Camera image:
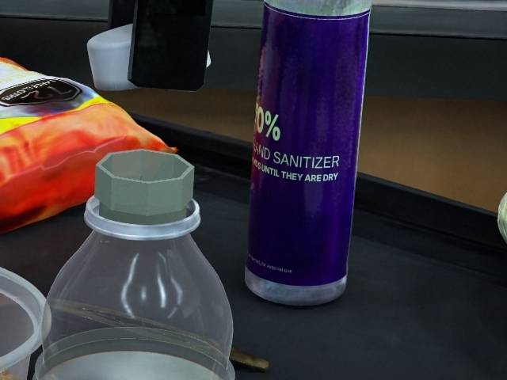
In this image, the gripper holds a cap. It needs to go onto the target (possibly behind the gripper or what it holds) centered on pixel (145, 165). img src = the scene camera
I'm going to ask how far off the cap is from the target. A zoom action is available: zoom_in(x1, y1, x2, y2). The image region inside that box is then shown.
zoom_in(70, 10, 270, 210)
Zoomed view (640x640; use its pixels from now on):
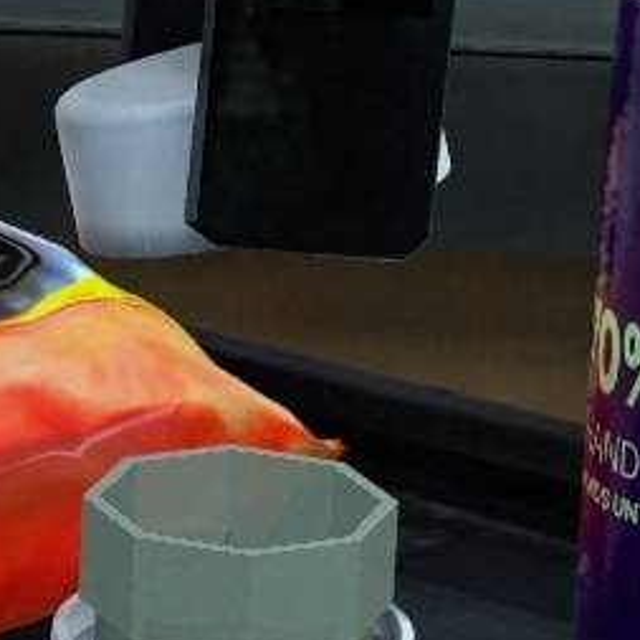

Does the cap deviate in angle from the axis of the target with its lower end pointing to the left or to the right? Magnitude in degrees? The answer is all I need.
15° right

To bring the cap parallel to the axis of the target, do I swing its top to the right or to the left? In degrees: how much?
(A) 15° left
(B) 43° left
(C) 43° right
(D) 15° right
D

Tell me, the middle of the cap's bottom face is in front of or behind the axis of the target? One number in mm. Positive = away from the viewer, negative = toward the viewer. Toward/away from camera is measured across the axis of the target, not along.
1

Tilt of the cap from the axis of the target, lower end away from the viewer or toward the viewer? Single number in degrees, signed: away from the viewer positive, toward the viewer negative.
-7

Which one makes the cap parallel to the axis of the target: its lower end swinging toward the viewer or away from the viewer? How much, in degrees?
7° away

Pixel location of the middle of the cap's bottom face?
(266, 207)

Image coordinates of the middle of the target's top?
(241, 498)

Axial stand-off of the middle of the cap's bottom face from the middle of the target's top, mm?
28 mm

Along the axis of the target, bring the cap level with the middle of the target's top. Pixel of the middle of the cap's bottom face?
(253, 493)

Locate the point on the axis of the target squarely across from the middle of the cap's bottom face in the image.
(254, 211)
